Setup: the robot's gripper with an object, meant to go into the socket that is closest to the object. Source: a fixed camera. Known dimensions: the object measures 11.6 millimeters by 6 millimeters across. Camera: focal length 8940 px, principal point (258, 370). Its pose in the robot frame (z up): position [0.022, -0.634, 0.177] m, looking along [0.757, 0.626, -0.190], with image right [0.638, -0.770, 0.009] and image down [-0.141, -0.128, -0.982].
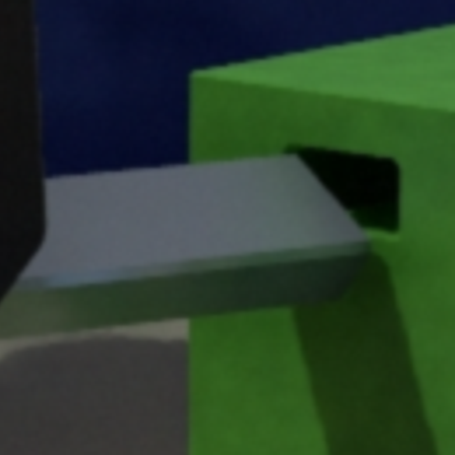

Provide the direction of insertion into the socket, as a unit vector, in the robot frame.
[1.00, 0.00, 0.00]
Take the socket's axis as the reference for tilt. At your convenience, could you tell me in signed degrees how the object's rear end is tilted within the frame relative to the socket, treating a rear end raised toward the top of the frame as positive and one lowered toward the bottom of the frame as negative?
+3°
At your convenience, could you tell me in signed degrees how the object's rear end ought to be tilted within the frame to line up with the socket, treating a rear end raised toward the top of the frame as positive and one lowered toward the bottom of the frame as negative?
-3°
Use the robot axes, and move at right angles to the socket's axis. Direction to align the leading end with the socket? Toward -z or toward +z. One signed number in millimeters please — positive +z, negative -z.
3
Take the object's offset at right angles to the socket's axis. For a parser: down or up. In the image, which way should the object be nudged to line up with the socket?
up
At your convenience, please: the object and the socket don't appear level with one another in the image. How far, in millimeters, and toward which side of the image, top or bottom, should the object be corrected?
Toward the top, 2 mm
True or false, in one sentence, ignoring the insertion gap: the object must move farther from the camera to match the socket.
False, it must not move farther from the camera.
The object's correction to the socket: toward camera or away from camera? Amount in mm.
Toward camera, 2 mm.
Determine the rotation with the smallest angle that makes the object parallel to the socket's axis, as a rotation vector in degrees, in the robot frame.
[0, -4, 0]
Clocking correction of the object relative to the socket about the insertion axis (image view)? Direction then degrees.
CCW 36 deg
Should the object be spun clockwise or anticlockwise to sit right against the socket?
anticlockwise
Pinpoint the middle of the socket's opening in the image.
(340, 191)
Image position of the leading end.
(315, 224)
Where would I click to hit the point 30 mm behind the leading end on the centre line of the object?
(71, 250)
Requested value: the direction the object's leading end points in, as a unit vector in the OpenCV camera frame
[0.64, -0.08, 0.76]
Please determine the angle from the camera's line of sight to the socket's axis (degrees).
40°
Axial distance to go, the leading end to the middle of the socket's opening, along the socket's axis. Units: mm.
1 mm
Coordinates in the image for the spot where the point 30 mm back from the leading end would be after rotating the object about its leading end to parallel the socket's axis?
(72, 273)
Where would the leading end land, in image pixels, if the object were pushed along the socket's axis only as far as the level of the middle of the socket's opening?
(324, 222)
